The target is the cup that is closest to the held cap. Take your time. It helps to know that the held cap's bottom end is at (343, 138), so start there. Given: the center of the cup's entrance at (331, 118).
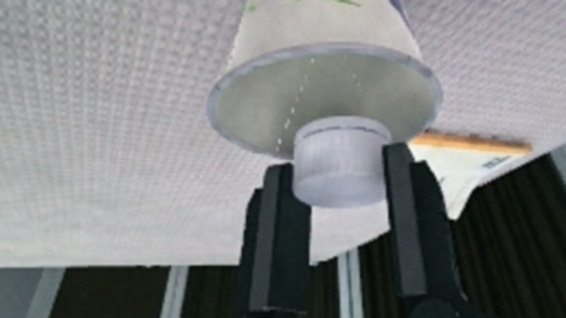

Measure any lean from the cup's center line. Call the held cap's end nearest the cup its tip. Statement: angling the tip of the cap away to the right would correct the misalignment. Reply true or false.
false

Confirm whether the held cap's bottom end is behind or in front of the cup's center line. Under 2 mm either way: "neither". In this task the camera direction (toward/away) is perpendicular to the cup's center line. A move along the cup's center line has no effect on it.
behind

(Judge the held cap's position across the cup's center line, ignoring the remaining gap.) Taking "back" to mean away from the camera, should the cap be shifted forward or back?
forward
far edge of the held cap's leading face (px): (343, 157)
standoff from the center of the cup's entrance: 0.11 cm
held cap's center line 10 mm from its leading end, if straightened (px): (344, 168)
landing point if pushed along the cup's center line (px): (343, 135)
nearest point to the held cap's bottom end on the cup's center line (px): (331, 121)
